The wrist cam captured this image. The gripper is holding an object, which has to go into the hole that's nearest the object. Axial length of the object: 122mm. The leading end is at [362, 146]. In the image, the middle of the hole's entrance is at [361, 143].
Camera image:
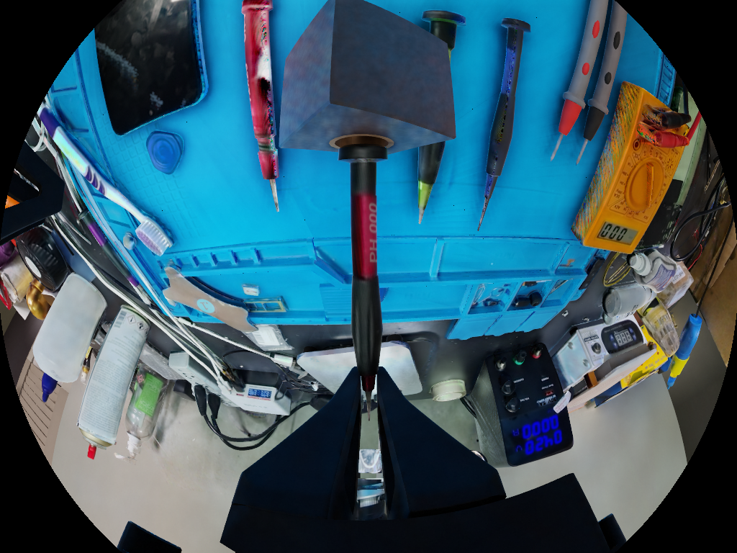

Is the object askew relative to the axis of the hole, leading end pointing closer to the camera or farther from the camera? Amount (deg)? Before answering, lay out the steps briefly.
If it were straight, the object would be seen about 75° from end-on
It's seen about 84° from end-on
Its back end leans 84 - 75 = 9° farther from the camera, so its leading end points closer to the camera
Answer: closer, 9 degrees
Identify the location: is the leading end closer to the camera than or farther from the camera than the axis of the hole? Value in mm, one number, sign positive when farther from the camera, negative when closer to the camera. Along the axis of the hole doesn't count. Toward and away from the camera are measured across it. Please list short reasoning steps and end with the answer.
Leading end at [362, 146], hole at [361, 143]
Gap along the axis ≈ 1.8 mm
Pushed straight in, it lands at [362, 140]
Its miss has a component of 3.2 px closer to the camera
Scale that way ≈ 0.88 px/mm
Offset = 3.2 / 0.88 = 3.6 mm
Answer: -3.6
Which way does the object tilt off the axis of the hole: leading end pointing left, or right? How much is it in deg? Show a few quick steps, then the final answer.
Leading end at [362, 146]
50 mm back along its center line: [365, 298]
If it were straight, that would be at [363, 307]
The difference has a component of 2.6 px right
At about 3.01 px/mm, that's 2.6 / 3.01 = 0.9 mm
Its back end leans asin(0.9 / 50) = 1° that way, so its leading end points left
Answer: left, 1 degree
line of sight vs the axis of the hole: 74 degrees
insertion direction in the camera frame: [0.00, -0.97, -0.24]
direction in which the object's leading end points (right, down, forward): [-0.02, -0.92, -0.39]
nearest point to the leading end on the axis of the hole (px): [361, 148]
